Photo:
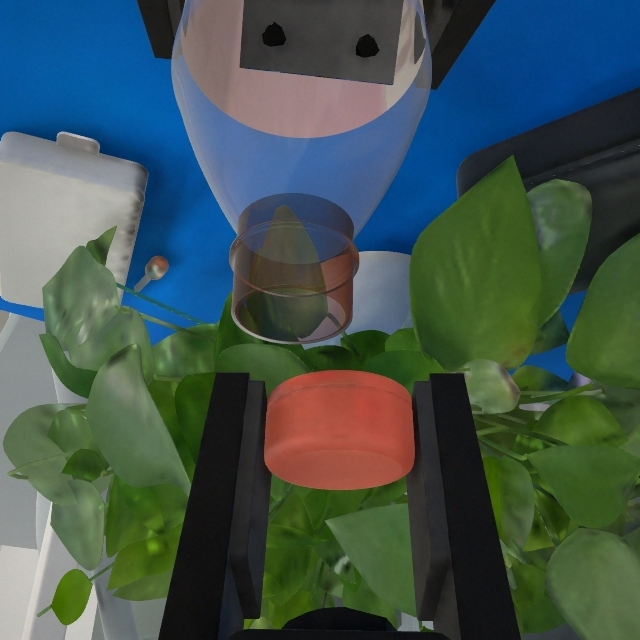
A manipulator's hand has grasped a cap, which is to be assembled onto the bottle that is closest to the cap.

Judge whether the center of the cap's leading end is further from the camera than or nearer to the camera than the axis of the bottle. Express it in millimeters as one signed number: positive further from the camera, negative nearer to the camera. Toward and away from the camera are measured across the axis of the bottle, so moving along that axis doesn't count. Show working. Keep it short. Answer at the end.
Leading end at (339, 400), bottle at (291, 316)
Gap along the axis ≈ 15.5 mm
Pushed straight on, it lands at (340, 334)
Its miss has a component of 16.3 px further from the camera
Scale that way ≈ 2.29 px/mm
Offset = 16.3 / 2.29 = 7.1 mm
So: 7.1

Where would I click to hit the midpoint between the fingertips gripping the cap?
(338, 419)

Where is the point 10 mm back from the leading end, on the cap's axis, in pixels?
(339, 446)

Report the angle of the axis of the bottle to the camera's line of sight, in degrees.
60°

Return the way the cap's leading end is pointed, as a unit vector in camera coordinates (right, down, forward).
[0.01, -0.86, 0.51]

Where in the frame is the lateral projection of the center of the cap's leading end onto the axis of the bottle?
(288, 384)
